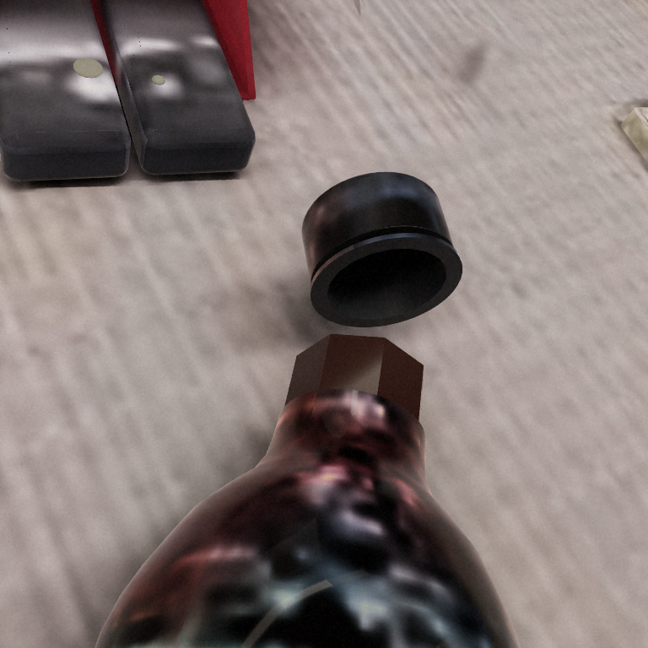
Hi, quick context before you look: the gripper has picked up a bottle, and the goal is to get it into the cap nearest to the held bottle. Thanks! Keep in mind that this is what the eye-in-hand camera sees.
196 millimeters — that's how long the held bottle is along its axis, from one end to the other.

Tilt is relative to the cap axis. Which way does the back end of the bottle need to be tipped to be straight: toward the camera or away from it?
The back end needs to be tipped away from the camera.
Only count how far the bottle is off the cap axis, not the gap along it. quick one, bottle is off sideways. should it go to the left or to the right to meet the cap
to the right
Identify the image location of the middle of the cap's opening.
(386, 286)
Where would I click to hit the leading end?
(360, 376)
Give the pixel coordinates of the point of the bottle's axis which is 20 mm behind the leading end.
(346, 468)
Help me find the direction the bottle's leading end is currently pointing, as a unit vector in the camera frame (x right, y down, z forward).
[0.15, -0.74, 0.65]
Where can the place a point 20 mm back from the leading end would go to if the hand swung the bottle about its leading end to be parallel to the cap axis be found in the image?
(381, 477)
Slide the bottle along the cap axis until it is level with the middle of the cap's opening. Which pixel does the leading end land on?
(343, 295)
